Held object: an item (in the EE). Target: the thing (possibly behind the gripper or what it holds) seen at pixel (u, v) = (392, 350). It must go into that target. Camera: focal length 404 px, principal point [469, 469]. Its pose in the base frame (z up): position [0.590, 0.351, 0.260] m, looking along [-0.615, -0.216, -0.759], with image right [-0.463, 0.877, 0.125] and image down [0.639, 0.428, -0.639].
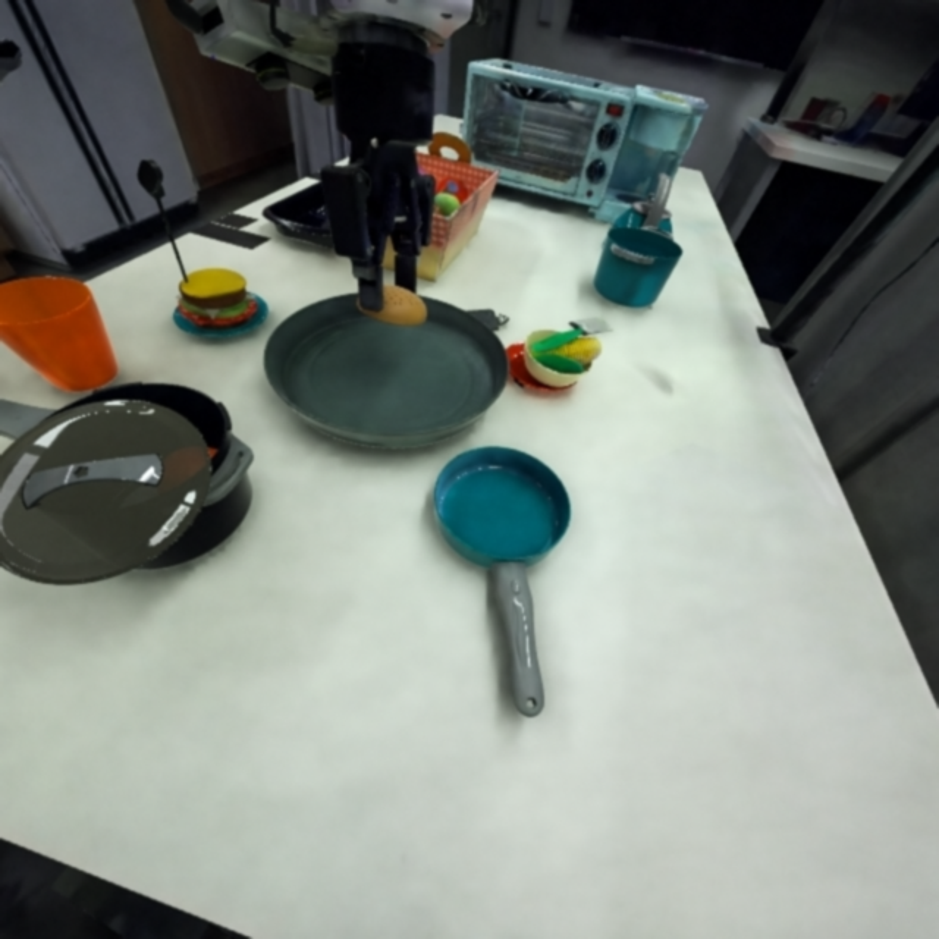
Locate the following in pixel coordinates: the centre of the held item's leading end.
[391, 312]
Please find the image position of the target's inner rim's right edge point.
[505, 353]
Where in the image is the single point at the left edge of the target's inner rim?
[267, 346]
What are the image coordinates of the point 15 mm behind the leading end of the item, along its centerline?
[394, 296]
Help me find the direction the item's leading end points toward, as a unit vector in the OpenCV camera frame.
[-0.27, 0.77, 0.58]
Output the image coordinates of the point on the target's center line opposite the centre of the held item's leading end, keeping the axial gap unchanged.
[392, 313]
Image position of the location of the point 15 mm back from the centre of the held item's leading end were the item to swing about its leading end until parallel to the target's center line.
[391, 297]
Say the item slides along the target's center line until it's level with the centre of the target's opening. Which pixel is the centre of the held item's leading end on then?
[392, 348]
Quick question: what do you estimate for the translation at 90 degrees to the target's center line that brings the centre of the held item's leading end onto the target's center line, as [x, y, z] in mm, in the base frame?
[1.5, 1.4, 0.0]
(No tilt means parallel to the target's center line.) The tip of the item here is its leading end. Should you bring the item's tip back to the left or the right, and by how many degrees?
The right, 10°
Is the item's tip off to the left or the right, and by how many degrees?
The left, 10°
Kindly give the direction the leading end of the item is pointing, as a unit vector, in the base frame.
[0.26, -0.03, -0.97]
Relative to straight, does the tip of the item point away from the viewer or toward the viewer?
toward
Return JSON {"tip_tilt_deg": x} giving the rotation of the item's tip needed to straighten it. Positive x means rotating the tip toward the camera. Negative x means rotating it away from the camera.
{"tip_tilt_deg": -11}
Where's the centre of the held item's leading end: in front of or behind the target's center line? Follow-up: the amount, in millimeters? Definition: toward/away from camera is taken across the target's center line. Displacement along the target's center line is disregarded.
Hard to tell from this view: somewhere between 2.0 mm in front and 10.0 mm behind. I'd look again from closer, or from another side.
